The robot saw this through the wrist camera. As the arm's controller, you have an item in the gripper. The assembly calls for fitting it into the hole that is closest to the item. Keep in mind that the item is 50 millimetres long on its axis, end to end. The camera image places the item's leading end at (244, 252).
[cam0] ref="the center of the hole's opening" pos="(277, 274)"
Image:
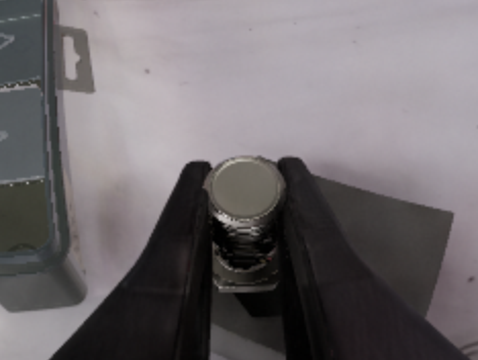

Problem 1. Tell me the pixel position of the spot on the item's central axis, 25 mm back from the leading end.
(244, 227)

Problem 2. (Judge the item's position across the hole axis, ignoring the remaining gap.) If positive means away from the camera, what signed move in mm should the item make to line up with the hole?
-2 mm

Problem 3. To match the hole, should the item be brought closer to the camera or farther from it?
Closer

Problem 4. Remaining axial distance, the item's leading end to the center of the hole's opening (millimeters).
10 mm

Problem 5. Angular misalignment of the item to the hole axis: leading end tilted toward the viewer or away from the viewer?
away

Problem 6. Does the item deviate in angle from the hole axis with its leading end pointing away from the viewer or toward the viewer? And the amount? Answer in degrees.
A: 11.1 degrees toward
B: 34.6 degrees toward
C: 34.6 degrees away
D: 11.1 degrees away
D

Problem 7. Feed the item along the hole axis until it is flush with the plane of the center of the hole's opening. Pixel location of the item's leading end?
(245, 266)

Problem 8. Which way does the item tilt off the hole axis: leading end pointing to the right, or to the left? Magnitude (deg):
1.4 degrees left

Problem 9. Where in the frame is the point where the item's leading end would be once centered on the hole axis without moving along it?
(278, 260)
